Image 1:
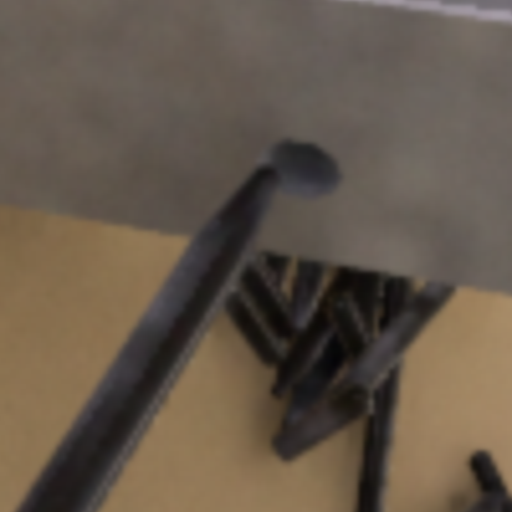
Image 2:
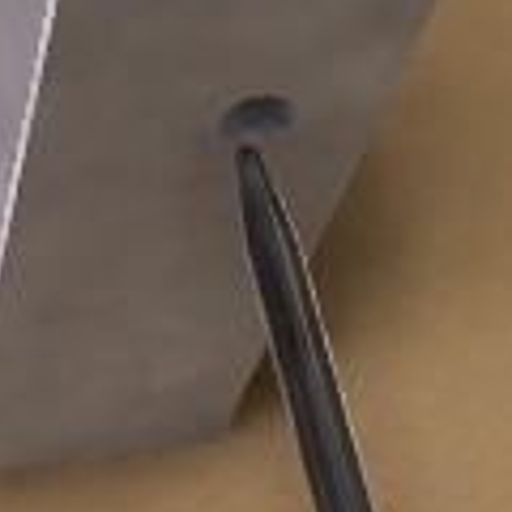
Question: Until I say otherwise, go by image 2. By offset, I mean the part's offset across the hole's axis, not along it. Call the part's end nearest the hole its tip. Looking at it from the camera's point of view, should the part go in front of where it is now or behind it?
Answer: front
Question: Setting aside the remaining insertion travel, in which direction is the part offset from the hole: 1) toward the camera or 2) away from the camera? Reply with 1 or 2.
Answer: 2
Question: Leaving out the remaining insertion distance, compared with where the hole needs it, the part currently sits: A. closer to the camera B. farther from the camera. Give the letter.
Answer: B
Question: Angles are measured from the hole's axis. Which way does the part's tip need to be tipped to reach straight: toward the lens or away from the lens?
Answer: Away from the lens, by 16°.
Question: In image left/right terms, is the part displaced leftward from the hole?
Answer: Yes
